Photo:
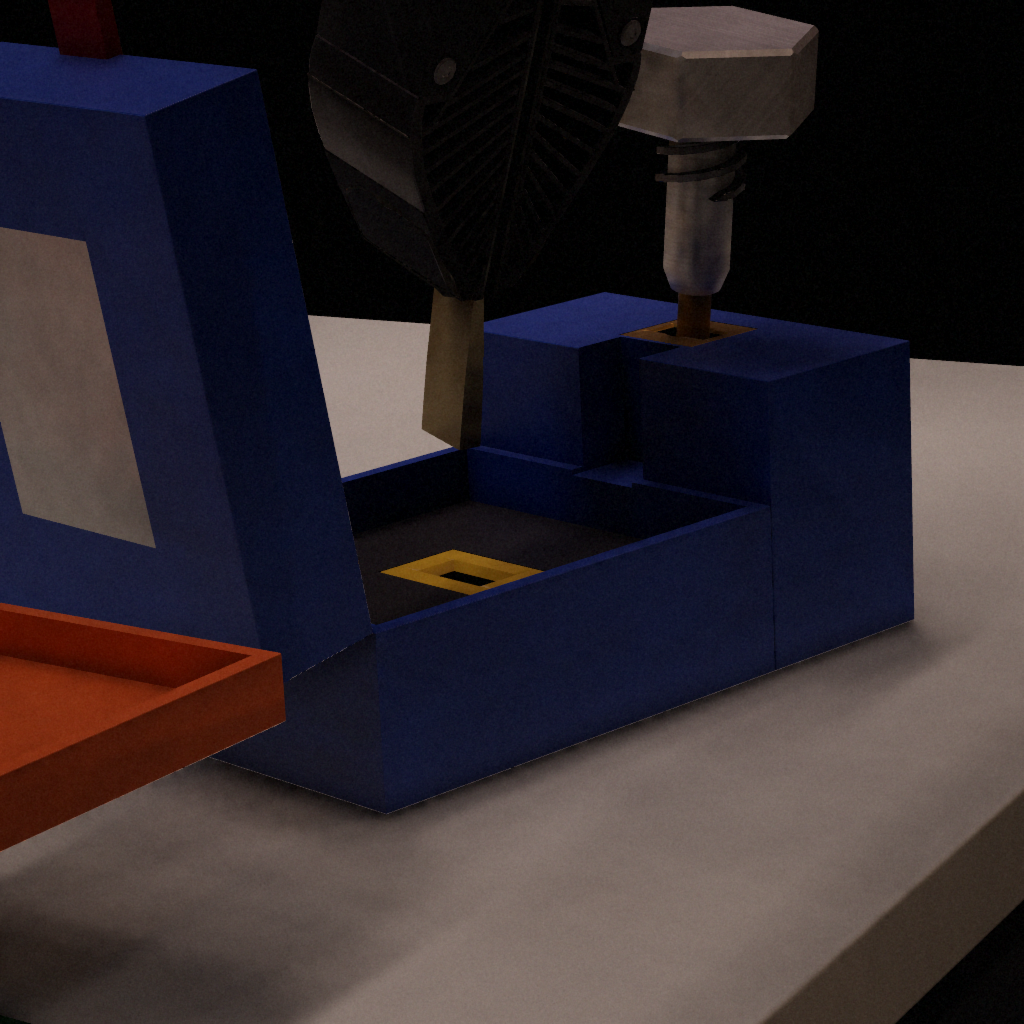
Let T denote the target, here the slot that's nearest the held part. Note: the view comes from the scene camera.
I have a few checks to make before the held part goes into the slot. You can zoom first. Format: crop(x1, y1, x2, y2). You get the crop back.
crop(300, 220, 710, 630)
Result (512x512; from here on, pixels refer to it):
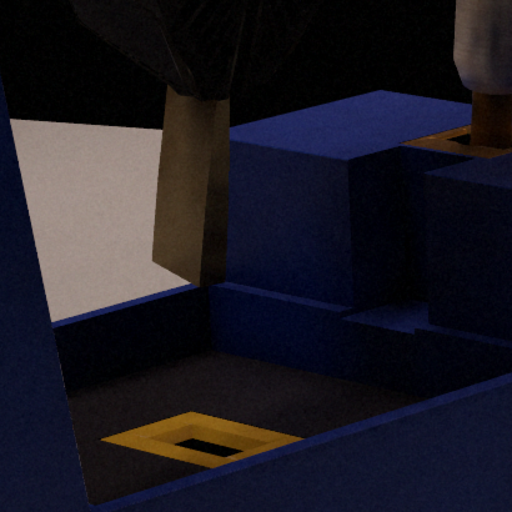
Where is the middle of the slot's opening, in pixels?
(208, 440)
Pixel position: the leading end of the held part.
(188, 272)
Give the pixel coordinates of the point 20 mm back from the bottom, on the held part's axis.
(196, 134)
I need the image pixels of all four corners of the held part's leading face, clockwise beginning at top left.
(151, 261), (177, 256), (225, 282), (199, 288)
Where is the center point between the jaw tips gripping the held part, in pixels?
(168, 55)
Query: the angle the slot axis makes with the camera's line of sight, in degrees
74 degrees
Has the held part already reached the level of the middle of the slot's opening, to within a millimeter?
no
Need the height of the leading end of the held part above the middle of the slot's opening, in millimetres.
24.5 mm
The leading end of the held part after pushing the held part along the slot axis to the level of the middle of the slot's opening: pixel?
(197, 443)
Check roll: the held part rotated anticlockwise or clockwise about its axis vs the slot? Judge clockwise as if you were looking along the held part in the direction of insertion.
clockwise
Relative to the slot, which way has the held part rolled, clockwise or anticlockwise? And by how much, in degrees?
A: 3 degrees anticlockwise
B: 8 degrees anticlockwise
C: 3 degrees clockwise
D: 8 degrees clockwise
D
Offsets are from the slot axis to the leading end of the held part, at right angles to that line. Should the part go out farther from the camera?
Yes
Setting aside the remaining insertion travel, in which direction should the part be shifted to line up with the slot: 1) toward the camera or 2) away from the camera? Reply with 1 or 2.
2
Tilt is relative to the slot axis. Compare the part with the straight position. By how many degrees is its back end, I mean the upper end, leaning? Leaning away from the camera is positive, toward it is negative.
-7°
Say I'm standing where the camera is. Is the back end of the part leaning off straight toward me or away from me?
Toward
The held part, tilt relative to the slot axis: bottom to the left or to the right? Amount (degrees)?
left, 6 degrees
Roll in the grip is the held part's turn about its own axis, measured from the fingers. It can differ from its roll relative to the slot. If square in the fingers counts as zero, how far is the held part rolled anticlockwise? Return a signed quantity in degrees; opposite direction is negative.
-9
